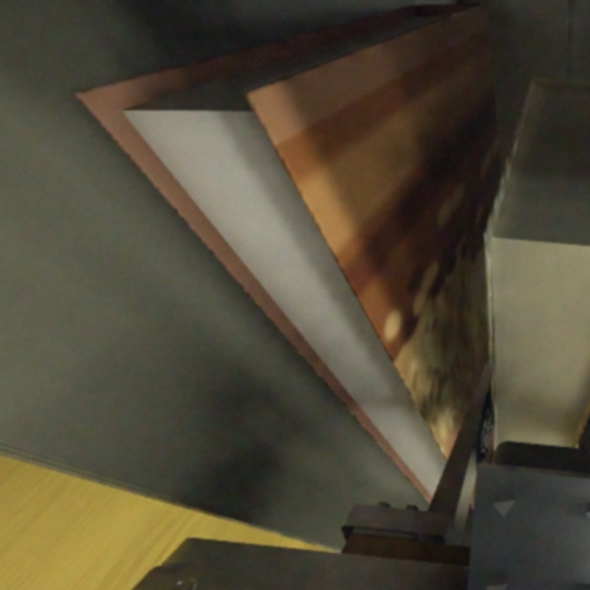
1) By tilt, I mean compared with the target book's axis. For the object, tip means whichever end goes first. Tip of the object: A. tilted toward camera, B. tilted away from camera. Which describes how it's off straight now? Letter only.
A

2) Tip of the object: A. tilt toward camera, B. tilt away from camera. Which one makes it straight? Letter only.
B

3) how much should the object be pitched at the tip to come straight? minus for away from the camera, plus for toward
-7°

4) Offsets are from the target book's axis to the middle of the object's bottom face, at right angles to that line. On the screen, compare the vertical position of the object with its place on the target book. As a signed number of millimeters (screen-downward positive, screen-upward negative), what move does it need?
-8 mm

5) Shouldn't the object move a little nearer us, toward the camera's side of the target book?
Yes

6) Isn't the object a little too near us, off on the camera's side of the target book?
No

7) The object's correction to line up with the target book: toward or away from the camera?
Toward
